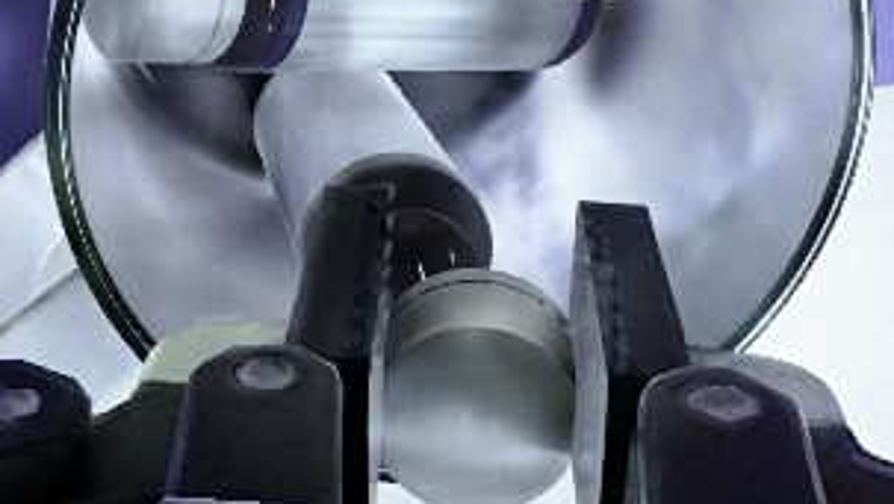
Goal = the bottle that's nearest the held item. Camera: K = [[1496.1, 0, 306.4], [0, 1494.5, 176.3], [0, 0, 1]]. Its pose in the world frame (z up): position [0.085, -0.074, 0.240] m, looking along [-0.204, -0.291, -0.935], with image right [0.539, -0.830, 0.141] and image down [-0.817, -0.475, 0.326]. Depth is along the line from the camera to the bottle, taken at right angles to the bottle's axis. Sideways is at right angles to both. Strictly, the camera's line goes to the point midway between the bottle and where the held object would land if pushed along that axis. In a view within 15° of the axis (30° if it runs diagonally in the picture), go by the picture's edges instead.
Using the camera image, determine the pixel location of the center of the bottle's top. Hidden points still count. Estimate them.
(415, 285)
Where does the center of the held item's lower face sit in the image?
(474, 360)
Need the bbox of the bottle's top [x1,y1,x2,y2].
[348, 222, 481, 346]
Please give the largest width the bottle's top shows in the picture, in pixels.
136 px
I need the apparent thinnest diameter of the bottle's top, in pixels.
121 px
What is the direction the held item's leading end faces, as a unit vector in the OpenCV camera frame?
[0.10, -0.35, 0.93]
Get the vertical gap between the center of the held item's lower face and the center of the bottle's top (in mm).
21 mm
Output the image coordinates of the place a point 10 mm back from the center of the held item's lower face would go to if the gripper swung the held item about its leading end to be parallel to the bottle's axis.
(498, 404)
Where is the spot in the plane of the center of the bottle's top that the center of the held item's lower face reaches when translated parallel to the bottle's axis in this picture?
(430, 281)
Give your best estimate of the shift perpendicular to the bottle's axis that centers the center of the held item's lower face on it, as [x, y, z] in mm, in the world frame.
[-1.3, 1.3, 0.0]
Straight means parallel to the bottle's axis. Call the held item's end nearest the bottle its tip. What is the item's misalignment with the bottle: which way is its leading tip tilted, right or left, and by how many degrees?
Right, 13 degrees
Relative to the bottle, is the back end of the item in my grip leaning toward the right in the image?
No
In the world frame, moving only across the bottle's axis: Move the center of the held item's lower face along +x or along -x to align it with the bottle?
-x
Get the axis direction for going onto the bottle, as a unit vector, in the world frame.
[0.00, 0.00, -1.00]
